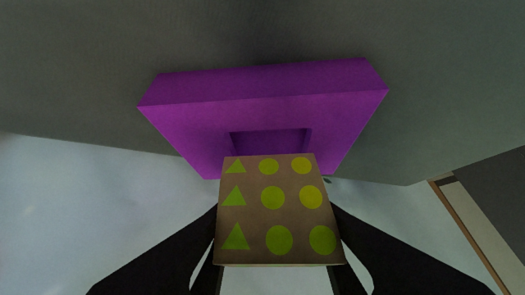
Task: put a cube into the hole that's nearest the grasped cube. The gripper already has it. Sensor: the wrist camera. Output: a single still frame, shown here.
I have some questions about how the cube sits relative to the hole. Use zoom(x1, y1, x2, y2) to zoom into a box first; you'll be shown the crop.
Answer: zoom(200, 80, 400, 280)
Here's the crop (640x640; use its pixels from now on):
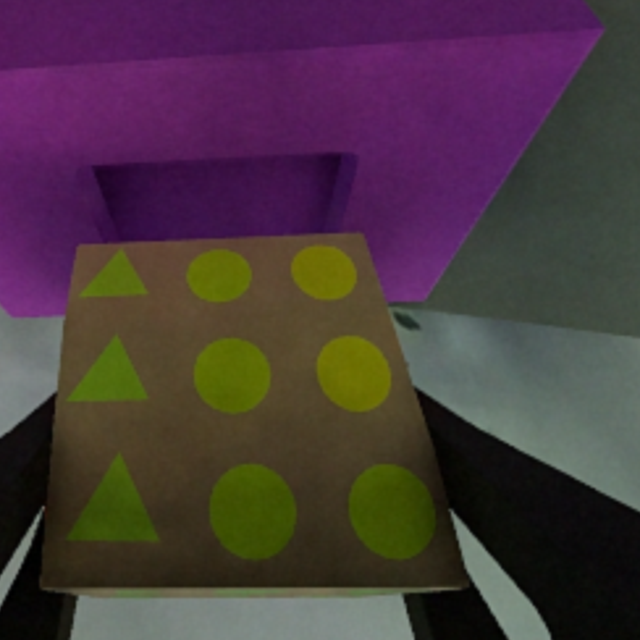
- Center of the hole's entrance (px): (219, 236)
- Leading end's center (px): (224, 305)
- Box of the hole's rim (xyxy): [69, 149, 362, 294]
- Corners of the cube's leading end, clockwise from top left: (76, 243), (366, 230), (328, 349), (128, 355)
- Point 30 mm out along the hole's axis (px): (224, 347)
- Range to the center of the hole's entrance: 13.4 cm
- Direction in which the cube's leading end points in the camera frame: [0.00, -0.79, 0.61]
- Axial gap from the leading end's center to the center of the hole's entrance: 19.7 mm
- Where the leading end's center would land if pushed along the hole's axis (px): (221, 236)
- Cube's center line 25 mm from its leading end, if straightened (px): (228, 413)
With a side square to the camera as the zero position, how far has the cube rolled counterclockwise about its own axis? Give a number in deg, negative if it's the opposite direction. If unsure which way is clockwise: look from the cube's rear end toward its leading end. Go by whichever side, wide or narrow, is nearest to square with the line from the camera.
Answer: 1
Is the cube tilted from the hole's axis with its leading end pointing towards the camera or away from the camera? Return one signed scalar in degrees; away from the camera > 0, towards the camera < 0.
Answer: 3
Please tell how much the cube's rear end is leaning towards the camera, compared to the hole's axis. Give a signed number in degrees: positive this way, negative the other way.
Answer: 3
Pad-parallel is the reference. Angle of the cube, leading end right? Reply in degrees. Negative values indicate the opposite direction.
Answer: 0
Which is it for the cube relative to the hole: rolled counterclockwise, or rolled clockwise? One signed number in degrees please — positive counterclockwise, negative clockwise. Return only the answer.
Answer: 0
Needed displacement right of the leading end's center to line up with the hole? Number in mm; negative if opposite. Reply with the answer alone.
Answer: -0.3
